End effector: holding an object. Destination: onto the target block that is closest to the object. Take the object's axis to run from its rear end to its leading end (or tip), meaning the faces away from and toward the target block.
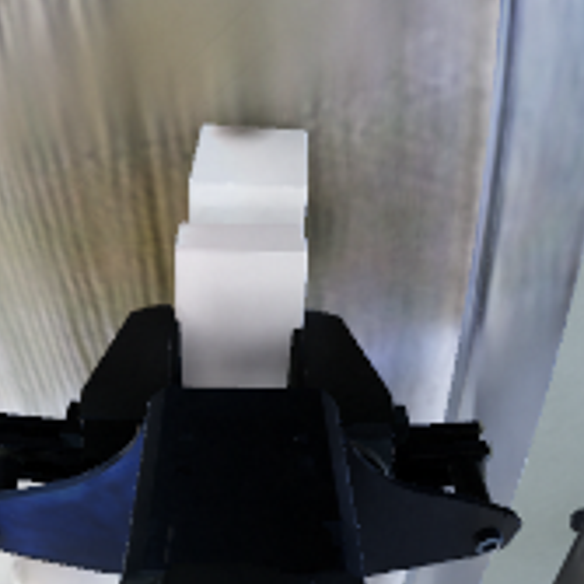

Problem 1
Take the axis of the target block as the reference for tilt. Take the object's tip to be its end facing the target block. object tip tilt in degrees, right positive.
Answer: -3.3
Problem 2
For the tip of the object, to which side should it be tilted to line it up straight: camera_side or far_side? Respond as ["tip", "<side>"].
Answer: ["tip", "camera_side"]
